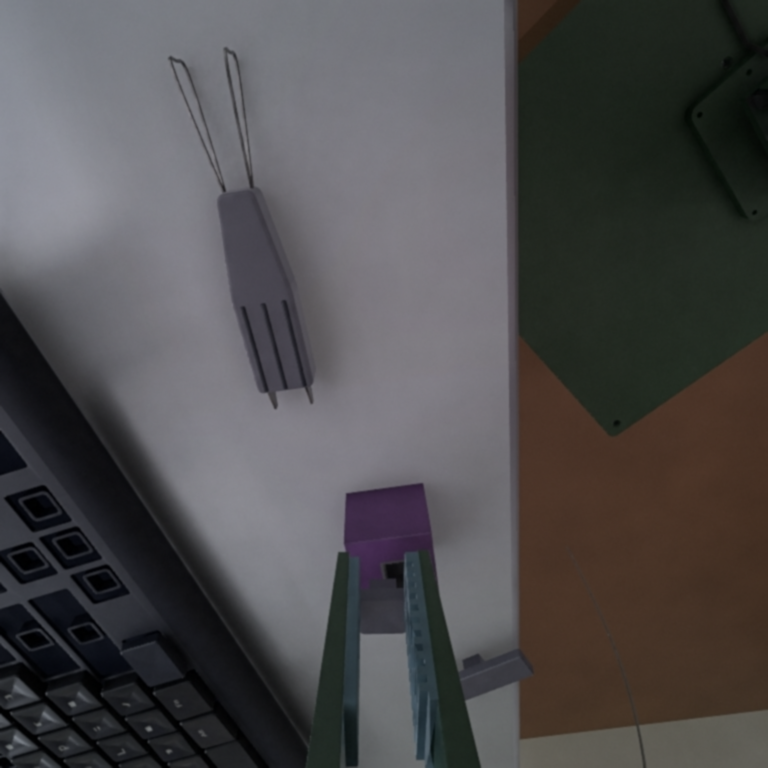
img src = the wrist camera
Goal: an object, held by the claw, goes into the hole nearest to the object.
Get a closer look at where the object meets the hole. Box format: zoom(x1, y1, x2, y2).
zoom(310, 510, 450, 650)
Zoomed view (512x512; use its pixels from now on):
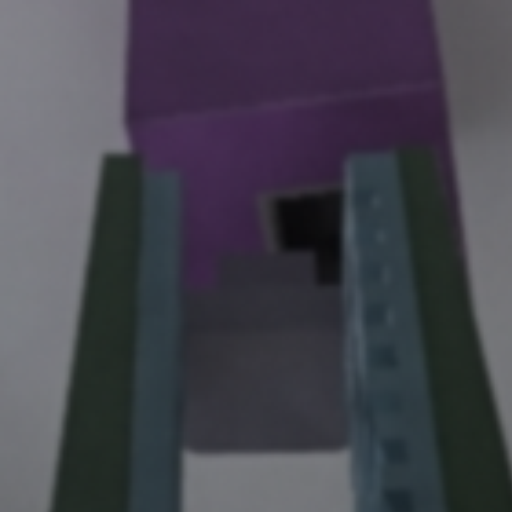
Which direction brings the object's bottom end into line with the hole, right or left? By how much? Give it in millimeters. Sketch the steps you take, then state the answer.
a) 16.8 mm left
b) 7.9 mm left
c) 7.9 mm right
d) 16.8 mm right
Leading end at (264, 287), hole at (346, 240)
Gap along the axis ≈ 7.3 mm
Pushed straight in, it lands at (262, 223)
Its miss has a component of 83.4 px left
Scale that way ≈ 10.5 px/mm
Offset = 83.4 / 10.5 = 7.9 mm
So: c
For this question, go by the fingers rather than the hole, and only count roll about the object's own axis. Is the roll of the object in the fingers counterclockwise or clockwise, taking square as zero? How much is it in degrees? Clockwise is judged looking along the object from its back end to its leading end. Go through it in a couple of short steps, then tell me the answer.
Across its leading end, its midline runs from (216, 287) to (312, 286)
Square in the fingers, that would run from (216, 288) to (312, 286)
So it's rolled about 0°
So: 0°
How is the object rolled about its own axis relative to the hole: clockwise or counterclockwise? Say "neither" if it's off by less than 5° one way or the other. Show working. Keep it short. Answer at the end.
Across its leading end, its midline runs from (216, 287) to (312, 286)
Matched to the hole, that would run from (217, 293) to (312, 280)
So it's rolled about 9° clockwise
So: Clockwise
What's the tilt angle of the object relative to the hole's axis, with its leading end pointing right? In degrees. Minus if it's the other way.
0
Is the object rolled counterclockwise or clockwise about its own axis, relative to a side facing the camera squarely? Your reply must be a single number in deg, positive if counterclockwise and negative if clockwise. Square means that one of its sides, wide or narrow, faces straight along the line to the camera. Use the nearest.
-2
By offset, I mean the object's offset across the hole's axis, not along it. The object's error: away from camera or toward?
Toward the camera.
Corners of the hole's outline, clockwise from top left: (266, 199), (409, 180), (424, 280), (286, 298)
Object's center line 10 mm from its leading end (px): (268, 380)
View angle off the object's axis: 48°
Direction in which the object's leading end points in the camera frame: [-0.03, -0.44, 0.90]
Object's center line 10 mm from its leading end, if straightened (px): (268, 382)
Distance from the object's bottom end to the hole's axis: 8.5 mm
